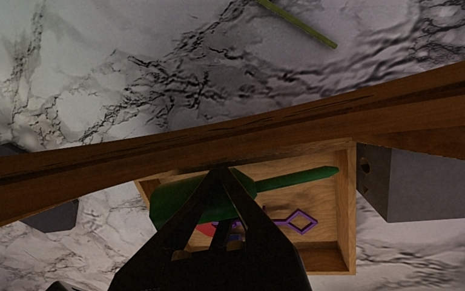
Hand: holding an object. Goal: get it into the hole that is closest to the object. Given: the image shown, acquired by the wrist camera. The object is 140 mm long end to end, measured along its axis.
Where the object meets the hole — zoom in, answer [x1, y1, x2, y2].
[290, 120, 400, 230]
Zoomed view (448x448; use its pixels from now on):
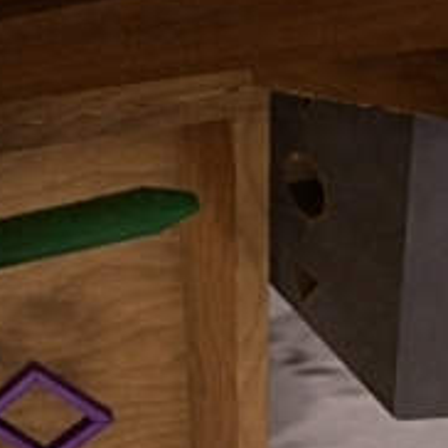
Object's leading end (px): (195, 201)
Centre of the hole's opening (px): (304, 186)
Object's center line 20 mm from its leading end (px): (82, 225)
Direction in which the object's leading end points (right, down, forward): [0.96, -0.24, -0.11]
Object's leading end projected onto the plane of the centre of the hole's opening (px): (318, 183)
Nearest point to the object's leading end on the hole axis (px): (185, 202)
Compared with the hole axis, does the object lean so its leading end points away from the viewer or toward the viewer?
Away
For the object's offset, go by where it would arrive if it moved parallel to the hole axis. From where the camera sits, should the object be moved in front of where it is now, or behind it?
behind
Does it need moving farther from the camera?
Yes.
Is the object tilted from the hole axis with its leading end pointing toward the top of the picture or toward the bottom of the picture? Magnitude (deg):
Up, 5°
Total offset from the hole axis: 0.48 cm
